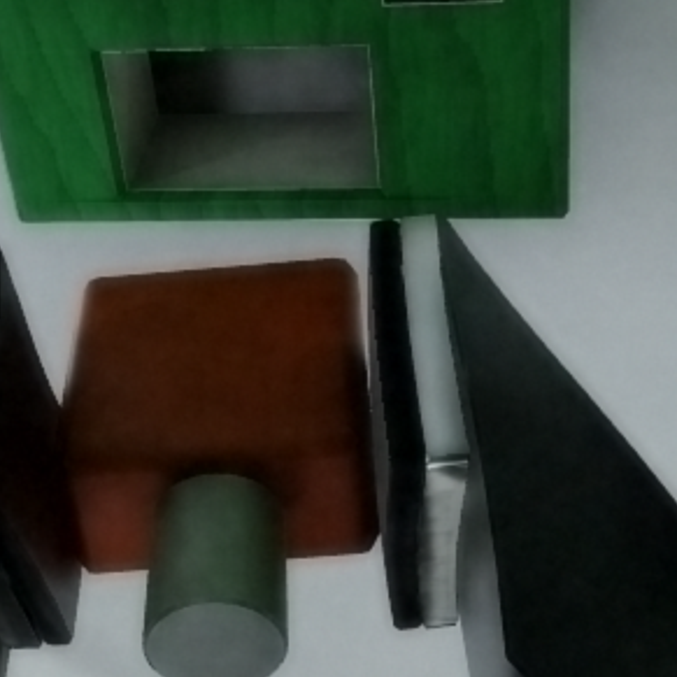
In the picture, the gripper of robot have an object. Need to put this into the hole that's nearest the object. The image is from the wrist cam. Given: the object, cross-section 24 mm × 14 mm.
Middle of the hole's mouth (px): (241, 125)
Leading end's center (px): (225, 316)
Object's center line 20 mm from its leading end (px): (220, 480)
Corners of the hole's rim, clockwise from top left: (95, 53), (371, 45), (382, 195), (123, 197)
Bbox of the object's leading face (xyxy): [83, 246, 360, 382]
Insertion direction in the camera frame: [0.13, -0.56, 0.82]
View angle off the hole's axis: 32.1 deg
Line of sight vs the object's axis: 38.9 deg
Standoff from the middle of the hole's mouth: 21.1 mm
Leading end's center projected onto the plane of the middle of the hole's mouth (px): (260, 187)
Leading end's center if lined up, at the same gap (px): (202, 250)

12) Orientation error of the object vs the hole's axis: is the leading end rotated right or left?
Left

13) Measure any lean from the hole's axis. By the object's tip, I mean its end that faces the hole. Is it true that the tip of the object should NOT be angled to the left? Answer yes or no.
yes

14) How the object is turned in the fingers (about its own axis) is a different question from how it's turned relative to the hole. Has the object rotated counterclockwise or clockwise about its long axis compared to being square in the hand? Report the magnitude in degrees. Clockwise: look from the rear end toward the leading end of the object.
0.8 deg counterclockwise

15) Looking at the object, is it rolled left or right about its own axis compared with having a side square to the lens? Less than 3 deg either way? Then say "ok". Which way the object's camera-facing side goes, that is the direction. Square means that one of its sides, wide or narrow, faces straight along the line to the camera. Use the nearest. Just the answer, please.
Left

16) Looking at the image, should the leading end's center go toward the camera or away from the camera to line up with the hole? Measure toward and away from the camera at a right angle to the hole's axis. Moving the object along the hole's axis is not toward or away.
Toward

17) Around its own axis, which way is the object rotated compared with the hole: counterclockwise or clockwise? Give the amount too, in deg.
0.5 deg clockwise
